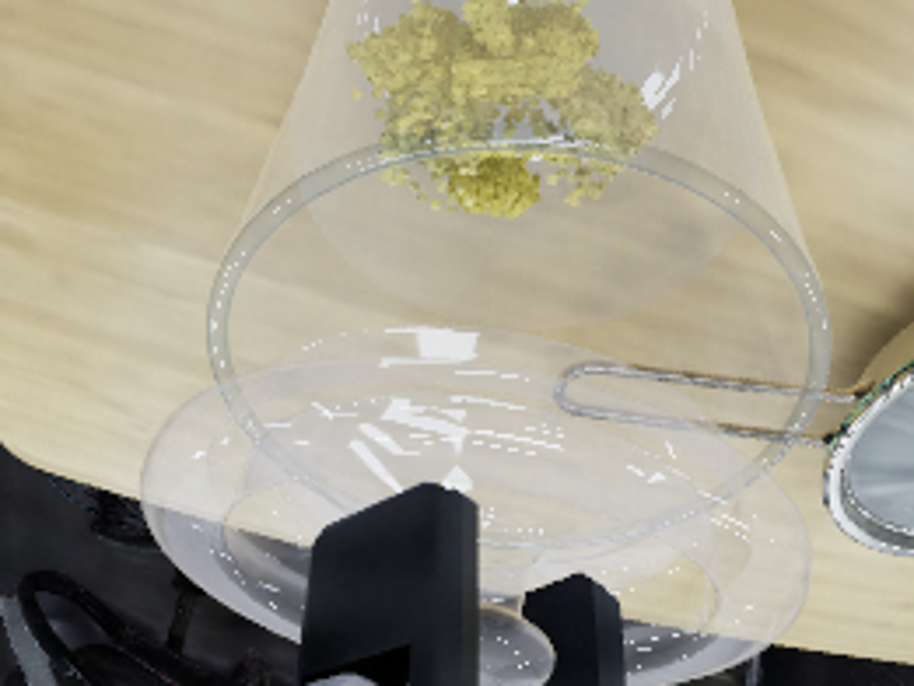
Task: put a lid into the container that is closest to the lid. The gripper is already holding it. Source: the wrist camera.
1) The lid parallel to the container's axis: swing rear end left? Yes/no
No
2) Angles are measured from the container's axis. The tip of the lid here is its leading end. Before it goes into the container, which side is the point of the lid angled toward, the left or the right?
It's angled toward the right.
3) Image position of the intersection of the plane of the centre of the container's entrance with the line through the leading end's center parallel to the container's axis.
x=487, y=432
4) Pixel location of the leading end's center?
x=484, y=476
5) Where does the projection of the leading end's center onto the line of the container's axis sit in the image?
x=514, y=436
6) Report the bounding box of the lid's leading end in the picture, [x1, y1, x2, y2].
[238, 319, 742, 577]
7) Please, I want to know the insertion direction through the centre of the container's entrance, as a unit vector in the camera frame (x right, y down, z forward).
[0.05, -0.69, 0.72]
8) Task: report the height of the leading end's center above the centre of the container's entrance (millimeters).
7.7
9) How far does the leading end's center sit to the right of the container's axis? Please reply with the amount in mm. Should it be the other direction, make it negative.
-3.7
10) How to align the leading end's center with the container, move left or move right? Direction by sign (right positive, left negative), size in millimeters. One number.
3.7
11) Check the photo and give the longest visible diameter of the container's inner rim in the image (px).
589
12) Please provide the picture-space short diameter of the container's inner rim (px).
386
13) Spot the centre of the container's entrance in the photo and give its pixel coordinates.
x=516, y=391
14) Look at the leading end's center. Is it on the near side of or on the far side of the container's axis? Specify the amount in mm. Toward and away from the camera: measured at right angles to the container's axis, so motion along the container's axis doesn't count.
9.6 mm to the far side
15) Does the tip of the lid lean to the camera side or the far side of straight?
It leans to the camera side, by 6°.
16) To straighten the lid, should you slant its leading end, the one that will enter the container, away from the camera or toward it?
away
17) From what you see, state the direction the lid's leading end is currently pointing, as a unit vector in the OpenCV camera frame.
[0.14, -0.76, 0.64]
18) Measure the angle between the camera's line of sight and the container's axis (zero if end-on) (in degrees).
51
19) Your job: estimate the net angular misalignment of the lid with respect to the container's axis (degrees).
8
